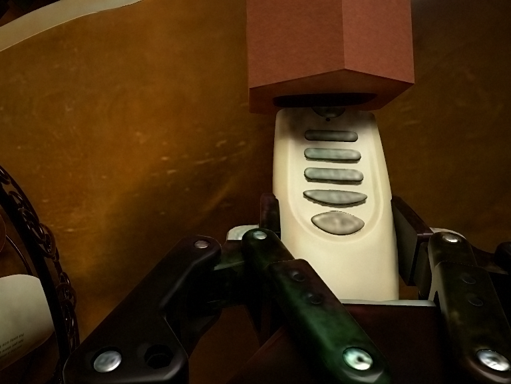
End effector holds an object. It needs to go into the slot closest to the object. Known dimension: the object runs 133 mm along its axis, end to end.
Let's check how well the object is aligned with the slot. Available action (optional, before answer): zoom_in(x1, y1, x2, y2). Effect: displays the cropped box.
zoom_in(170, 60, 460, 350)
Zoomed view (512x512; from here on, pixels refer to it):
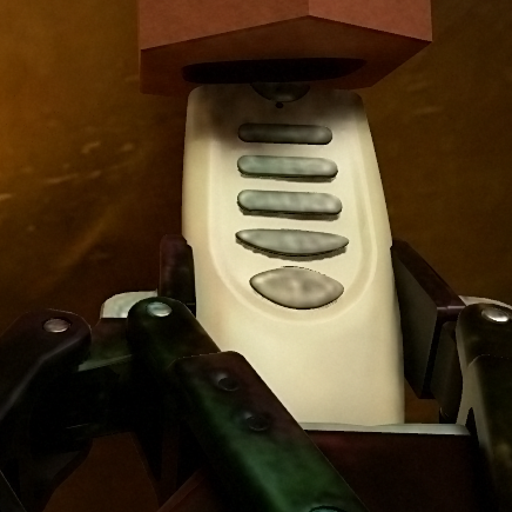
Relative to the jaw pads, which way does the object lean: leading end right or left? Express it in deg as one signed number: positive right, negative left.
1
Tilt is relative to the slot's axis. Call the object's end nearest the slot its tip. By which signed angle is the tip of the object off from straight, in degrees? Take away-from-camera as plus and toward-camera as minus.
+29°
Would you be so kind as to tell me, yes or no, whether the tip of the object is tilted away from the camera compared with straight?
Yes
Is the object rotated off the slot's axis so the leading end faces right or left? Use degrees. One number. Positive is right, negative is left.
-1
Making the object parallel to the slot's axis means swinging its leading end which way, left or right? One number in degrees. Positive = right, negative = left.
1
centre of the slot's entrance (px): (270, 71)
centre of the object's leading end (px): (271, 106)
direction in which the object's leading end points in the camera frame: [0.03, -0.86, 0.51]
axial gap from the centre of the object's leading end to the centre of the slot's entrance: 10 mm
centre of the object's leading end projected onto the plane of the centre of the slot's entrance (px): (270, 72)
